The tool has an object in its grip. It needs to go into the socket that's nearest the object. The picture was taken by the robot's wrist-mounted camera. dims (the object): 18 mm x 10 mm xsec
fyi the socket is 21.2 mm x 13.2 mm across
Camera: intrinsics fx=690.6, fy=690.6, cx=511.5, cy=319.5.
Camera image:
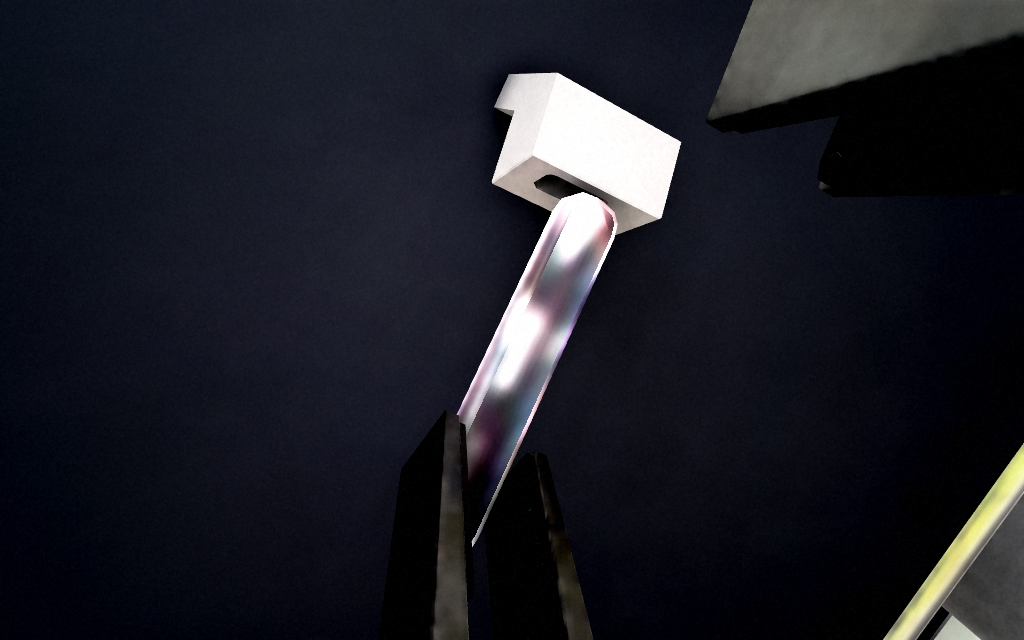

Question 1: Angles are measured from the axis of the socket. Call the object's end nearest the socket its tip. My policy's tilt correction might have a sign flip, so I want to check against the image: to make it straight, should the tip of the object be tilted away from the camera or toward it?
The tip should be tilted away from the camera.
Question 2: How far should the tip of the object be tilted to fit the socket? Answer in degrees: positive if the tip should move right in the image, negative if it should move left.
-9°
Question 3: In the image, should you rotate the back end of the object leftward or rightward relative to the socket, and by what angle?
Rightward, 9°
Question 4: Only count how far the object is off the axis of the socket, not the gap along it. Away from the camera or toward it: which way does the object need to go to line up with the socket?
away
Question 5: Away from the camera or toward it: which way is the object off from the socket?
toward
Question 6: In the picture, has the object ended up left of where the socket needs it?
No
